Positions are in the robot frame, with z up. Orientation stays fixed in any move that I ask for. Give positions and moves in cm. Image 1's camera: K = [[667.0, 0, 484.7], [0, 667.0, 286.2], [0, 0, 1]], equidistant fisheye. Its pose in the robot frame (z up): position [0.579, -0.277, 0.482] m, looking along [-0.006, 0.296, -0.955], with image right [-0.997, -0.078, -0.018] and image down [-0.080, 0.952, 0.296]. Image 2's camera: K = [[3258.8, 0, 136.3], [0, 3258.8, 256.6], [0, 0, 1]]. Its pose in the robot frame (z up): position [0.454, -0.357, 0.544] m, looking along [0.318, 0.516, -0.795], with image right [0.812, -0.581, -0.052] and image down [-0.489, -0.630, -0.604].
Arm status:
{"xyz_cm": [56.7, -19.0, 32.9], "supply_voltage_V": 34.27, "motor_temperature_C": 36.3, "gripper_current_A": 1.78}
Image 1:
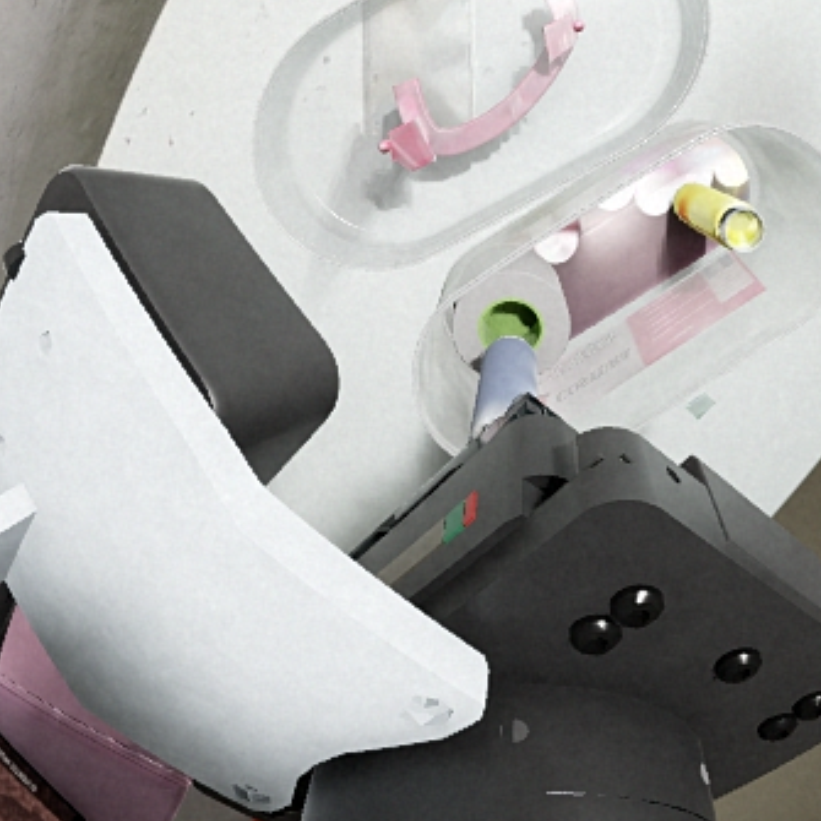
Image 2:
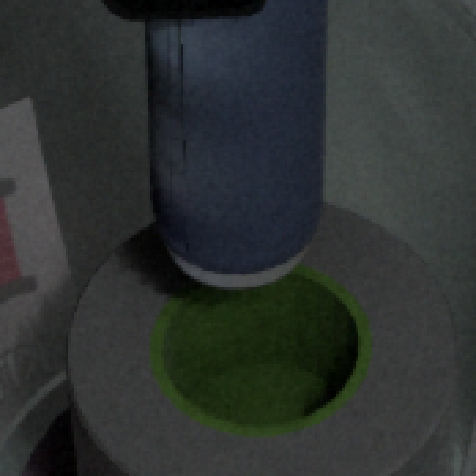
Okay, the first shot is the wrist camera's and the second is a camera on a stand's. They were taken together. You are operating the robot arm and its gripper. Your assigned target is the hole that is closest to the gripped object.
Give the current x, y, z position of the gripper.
[56.7, -19.0, 32.9]
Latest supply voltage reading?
34.27 V
